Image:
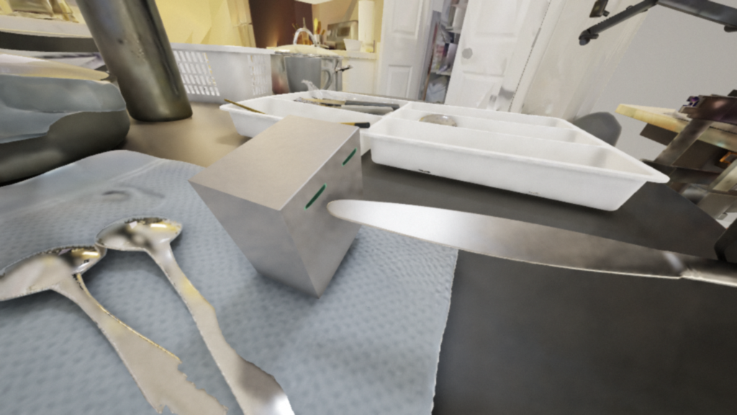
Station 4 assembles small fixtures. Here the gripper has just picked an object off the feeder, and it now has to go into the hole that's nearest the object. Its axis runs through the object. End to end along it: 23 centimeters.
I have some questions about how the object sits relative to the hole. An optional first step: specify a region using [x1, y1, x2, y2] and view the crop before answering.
[260, 110, 430, 280]
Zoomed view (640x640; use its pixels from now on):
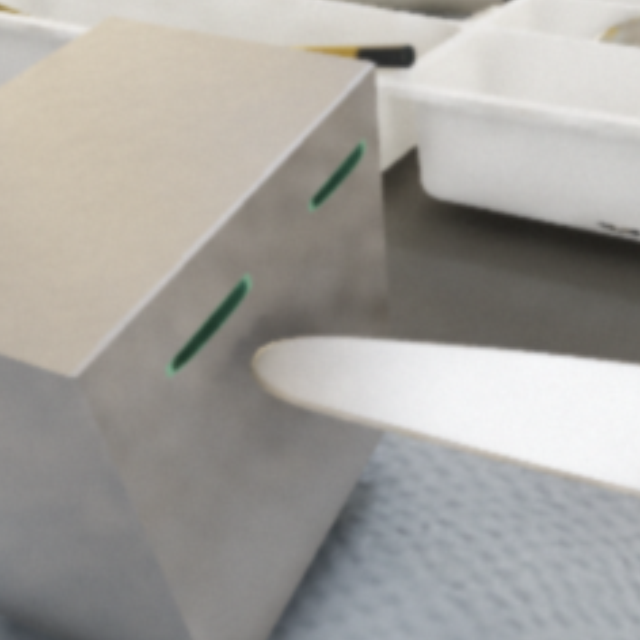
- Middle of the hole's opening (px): (211, 325)
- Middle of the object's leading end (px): (252, 360)
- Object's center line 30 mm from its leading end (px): (551, 413)
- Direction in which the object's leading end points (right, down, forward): [-0.98, -0.17, 0.11]
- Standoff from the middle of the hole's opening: 2.6 mm
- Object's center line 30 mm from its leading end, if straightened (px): (542, 448)
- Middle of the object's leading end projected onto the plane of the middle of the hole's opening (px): (229, 354)
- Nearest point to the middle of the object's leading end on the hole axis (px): (235, 332)
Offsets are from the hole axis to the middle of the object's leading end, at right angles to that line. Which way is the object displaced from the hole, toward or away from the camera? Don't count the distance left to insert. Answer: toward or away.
away
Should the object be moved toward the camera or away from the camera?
toward the camera
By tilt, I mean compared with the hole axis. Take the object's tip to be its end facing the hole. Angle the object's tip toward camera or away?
away
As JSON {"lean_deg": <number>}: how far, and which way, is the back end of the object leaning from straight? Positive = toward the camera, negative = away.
{"lean_deg": -10}
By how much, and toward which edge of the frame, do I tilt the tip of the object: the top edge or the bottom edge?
7° toward the top edge
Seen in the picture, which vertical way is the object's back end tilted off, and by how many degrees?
Up, 7°
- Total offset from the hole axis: 5.4 mm
